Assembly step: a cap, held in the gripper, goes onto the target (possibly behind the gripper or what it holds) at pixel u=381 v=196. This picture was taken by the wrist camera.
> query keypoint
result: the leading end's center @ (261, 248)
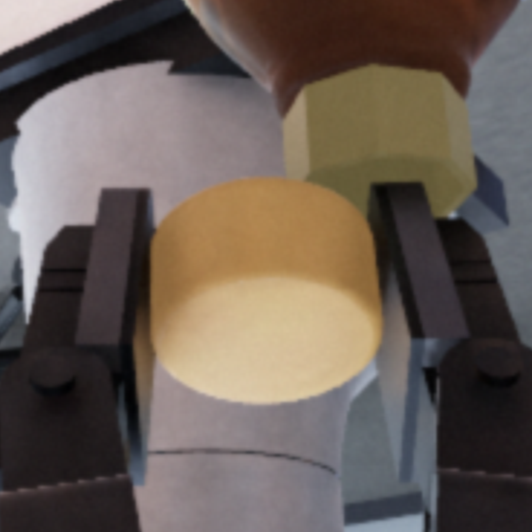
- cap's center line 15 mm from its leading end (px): (266, 336)
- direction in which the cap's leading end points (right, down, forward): [-0.02, -0.78, 0.63]
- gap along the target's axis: 5.1 mm
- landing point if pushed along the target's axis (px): (259, 215)
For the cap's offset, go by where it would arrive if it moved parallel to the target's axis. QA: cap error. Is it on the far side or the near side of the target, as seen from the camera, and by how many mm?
Far side, 3.2 mm
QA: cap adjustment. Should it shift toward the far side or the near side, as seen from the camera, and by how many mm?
Near side, 3.2 mm
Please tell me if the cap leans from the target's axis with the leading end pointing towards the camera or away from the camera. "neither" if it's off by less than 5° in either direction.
away
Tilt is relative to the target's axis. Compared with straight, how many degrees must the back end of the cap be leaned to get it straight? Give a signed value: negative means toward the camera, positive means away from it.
+16°
